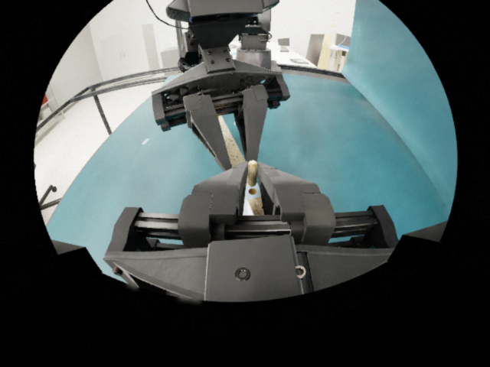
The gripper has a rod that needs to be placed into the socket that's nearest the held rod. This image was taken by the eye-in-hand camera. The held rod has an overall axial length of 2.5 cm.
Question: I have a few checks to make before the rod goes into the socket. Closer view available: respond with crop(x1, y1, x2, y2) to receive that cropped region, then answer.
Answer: crop(190, 130, 290, 230)
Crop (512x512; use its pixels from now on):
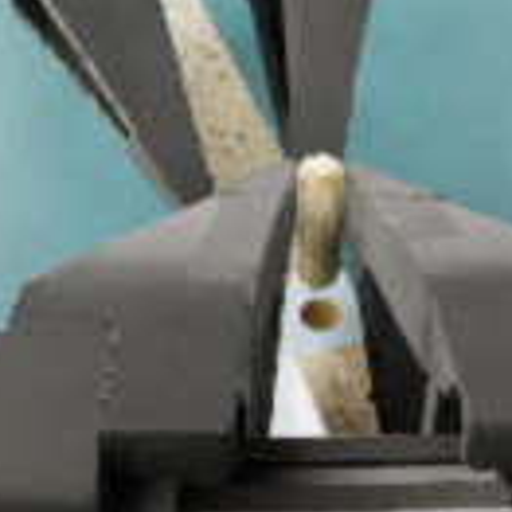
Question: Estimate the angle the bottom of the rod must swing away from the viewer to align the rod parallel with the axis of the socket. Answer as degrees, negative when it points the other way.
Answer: +7
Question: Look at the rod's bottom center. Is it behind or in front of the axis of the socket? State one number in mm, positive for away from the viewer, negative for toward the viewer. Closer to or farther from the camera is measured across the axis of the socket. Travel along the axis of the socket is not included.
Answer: +0.7
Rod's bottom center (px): (318, 277)
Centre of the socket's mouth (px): (319, 314)
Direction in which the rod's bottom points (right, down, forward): [0.00, 0.76, 0.65]
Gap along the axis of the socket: 9.7 mm
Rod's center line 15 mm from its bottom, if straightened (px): (319, 219)
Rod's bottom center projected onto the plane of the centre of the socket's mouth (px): (317, 311)
